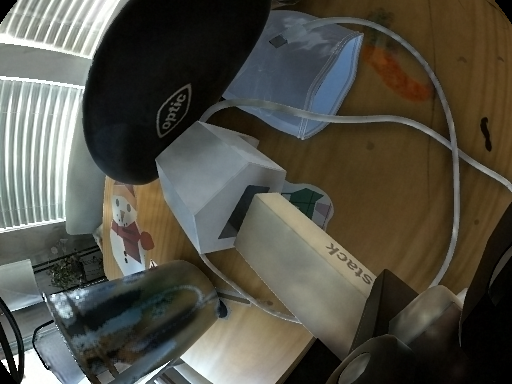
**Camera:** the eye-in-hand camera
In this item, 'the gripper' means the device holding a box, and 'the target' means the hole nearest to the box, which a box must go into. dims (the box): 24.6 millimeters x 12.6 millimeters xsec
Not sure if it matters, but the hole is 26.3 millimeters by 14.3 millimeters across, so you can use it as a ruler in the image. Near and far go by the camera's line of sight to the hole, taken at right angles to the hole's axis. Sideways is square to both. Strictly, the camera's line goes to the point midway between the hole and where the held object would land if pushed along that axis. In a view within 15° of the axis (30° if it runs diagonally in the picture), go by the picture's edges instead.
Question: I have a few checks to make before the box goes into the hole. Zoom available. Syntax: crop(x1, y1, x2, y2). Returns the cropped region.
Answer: crop(170, 90, 420, 340)
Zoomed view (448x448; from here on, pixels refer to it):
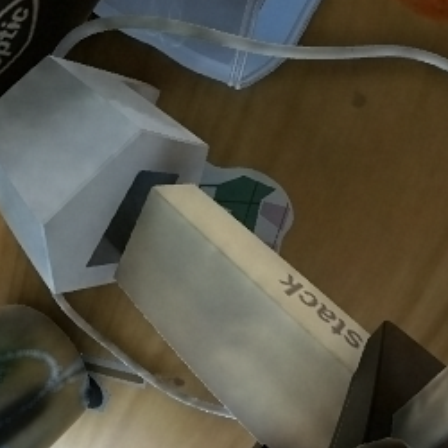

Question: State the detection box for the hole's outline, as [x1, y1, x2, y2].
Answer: [84, 169, 180, 267]

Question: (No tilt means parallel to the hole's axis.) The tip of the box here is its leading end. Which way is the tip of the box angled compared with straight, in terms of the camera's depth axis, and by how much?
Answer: Away from the camera, 5°

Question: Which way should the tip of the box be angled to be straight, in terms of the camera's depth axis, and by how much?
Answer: Toward the camera, 5°

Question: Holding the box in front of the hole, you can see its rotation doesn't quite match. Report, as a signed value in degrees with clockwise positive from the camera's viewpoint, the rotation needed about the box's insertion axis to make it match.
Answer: +8 degrees

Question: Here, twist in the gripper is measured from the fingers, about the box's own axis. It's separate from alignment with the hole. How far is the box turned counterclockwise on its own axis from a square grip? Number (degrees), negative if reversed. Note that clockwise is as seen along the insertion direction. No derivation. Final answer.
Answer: 7

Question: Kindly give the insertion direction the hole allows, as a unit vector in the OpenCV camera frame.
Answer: [-0.63, -0.58, 0.52]

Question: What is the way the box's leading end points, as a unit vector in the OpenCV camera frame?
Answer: [-0.60, -0.54, 0.59]

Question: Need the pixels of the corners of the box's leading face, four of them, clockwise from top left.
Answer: (151, 184), (193, 182), (152, 267), (111, 277)

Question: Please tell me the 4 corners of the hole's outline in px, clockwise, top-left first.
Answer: (139, 169), (180, 174), (127, 260), (84, 267)

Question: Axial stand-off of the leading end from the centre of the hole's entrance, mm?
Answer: 4.9 mm

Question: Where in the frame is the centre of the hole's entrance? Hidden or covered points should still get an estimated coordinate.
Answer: (132, 221)

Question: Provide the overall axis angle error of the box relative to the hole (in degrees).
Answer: 5°
